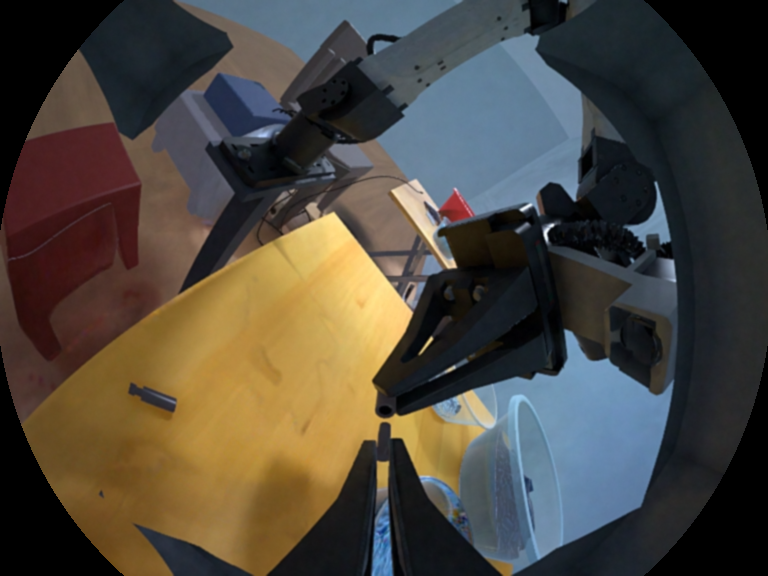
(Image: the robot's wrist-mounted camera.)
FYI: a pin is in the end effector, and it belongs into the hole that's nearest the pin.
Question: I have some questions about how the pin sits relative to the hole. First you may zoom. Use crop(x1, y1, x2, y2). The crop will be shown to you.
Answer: crop(330, 380, 430, 480)
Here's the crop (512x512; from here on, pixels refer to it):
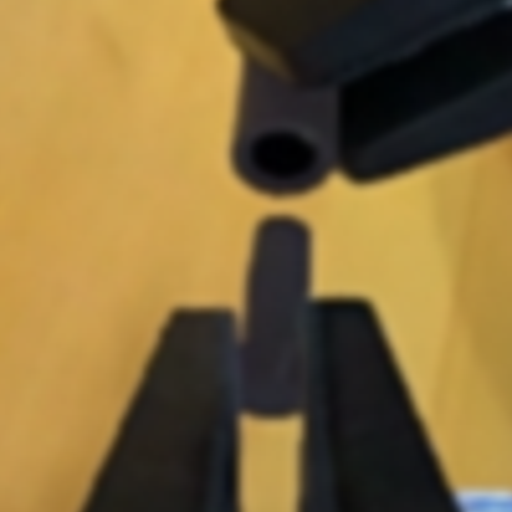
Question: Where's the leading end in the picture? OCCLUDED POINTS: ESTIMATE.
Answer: (282, 230)
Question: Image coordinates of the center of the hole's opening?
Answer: (281, 160)
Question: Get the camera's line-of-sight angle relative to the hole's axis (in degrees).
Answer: 41
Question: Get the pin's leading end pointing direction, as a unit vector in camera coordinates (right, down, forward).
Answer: [0.07, -0.41, 0.91]
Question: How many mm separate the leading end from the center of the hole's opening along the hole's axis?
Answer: 4 mm
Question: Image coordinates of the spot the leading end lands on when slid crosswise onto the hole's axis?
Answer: (279, 191)
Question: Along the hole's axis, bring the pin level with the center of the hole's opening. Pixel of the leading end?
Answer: (285, 199)
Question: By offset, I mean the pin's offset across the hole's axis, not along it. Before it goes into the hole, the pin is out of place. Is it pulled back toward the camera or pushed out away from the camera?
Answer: Pushed out
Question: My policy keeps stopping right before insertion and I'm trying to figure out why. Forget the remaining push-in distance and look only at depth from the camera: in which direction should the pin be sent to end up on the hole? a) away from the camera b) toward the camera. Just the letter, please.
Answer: b
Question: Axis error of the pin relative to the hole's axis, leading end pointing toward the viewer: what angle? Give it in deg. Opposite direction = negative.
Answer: +10
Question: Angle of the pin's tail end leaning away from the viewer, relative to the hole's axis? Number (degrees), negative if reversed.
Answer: +10
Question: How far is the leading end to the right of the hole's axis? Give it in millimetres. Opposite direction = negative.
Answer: +1
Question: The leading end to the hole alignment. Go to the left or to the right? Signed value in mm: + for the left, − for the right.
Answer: +1
